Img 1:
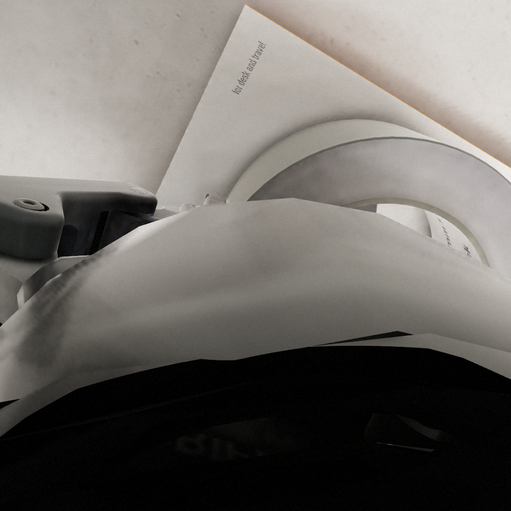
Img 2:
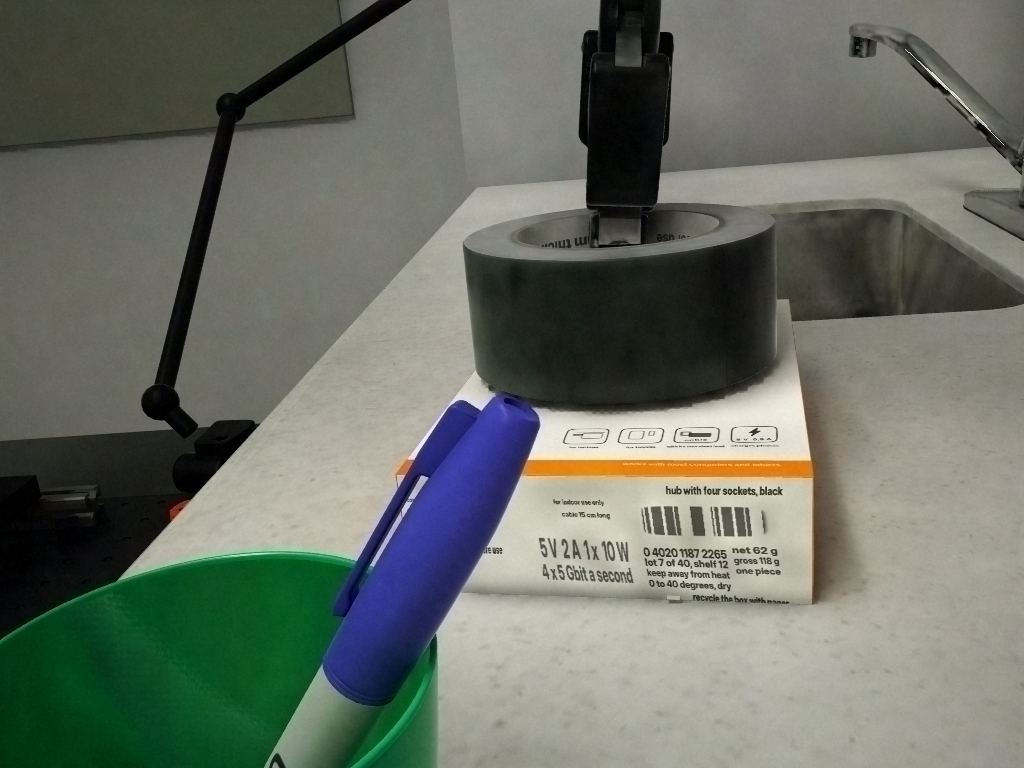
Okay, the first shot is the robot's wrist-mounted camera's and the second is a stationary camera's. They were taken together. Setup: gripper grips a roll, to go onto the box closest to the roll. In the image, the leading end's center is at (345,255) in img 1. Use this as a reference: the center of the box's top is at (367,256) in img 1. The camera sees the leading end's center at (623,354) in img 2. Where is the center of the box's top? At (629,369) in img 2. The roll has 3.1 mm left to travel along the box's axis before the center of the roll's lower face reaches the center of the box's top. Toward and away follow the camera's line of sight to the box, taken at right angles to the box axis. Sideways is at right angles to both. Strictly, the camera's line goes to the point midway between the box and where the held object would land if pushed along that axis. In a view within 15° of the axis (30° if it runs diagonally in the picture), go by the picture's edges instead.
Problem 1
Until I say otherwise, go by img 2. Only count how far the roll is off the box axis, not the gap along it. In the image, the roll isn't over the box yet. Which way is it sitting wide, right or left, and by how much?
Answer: Left, 2.0 mm

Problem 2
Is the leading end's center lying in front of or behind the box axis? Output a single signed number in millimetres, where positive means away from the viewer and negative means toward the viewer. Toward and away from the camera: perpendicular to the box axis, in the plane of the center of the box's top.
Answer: +10.8

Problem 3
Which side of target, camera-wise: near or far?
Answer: Far.

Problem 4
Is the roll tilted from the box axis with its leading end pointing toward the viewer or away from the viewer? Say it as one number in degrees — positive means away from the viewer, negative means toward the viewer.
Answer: -1.1

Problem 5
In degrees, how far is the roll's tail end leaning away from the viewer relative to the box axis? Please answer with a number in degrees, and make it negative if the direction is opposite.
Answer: +1.1
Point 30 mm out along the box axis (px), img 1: (387,286)
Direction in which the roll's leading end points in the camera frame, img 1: [-0.01, -0.38, 0.92]
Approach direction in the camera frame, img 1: [-0.03, -0.39, 0.92]
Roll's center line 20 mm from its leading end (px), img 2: (620,304)
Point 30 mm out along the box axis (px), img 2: (625,294)
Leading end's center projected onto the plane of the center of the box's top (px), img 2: (623,361)
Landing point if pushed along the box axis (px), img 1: (344,252)

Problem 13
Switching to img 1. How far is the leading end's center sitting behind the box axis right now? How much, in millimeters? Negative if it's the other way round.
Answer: -7.5

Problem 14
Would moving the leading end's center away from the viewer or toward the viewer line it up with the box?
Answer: Away
